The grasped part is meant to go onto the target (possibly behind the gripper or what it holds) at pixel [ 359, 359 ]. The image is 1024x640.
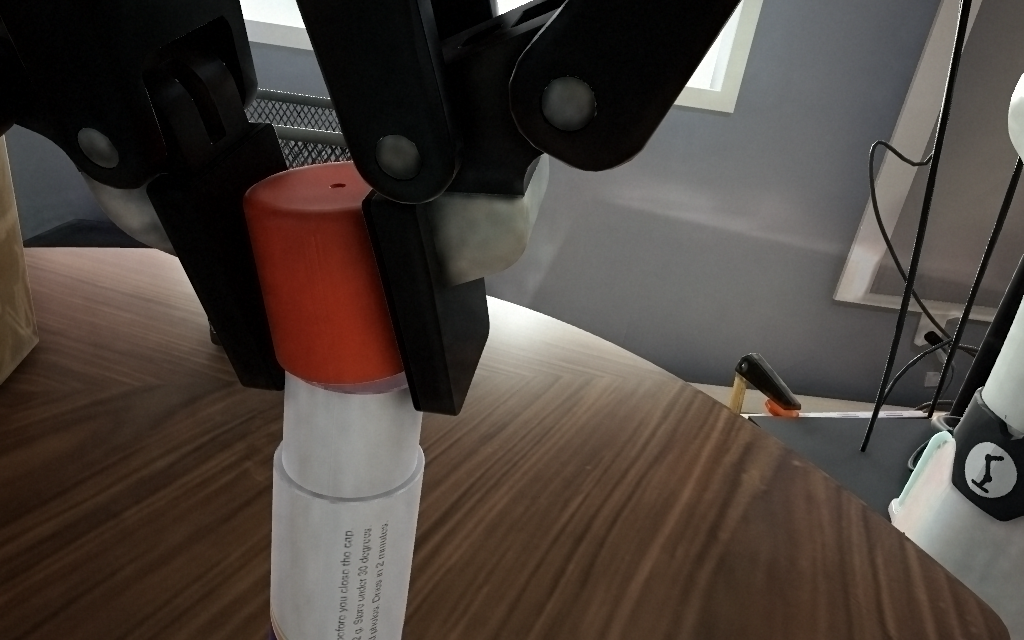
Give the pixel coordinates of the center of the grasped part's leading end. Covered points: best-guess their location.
(360, 338)
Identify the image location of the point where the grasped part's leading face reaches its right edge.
(442, 331)
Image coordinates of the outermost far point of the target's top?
(361, 330)
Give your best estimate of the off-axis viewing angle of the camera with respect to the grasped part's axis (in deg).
60 deg
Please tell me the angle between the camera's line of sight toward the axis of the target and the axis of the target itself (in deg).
63 deg
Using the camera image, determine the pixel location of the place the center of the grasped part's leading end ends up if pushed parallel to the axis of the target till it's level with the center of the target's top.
(359, 360)
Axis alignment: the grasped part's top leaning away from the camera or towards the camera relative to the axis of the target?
Towards
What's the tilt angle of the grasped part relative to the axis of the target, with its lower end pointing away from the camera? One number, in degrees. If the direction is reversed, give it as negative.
5
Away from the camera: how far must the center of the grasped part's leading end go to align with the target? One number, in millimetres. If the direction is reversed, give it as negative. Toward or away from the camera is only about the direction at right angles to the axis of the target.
0.4
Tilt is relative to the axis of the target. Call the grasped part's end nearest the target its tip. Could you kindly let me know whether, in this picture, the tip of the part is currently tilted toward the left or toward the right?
The tip is tilted toward the right.
